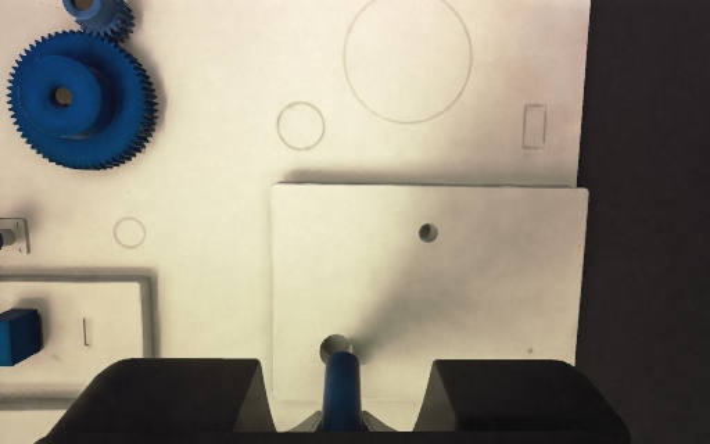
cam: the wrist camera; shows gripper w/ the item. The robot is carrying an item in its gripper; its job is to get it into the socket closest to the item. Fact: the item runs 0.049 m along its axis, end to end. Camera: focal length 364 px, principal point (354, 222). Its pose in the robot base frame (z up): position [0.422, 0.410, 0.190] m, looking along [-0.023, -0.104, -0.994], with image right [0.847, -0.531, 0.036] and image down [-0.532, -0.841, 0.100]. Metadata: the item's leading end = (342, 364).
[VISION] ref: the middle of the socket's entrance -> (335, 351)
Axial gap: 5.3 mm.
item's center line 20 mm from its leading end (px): (342, 397)
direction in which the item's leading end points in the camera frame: [-0.02, -0.33, 0.94]
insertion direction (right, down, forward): [-0.04, -0.10, 0.99]
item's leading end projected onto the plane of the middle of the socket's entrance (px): (342, 359)

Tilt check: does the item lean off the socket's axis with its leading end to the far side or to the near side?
near side

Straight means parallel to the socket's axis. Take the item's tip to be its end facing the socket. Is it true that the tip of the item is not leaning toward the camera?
No

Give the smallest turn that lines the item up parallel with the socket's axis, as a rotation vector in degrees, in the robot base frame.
[-11, 8, 0]

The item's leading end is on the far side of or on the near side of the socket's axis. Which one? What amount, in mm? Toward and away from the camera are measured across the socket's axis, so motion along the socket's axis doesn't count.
3.8 mm to the far side

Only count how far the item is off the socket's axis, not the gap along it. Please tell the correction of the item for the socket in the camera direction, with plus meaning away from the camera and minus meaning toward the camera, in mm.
-3.8 mm

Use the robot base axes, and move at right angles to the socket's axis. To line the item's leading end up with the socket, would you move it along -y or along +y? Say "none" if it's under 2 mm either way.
+y

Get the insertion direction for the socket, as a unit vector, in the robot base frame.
[0.00, 0.00, -1.00]

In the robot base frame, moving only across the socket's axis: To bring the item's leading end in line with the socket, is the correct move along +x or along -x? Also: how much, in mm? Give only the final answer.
0.9 mm -x

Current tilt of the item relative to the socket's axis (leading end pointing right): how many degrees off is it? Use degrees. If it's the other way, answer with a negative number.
1
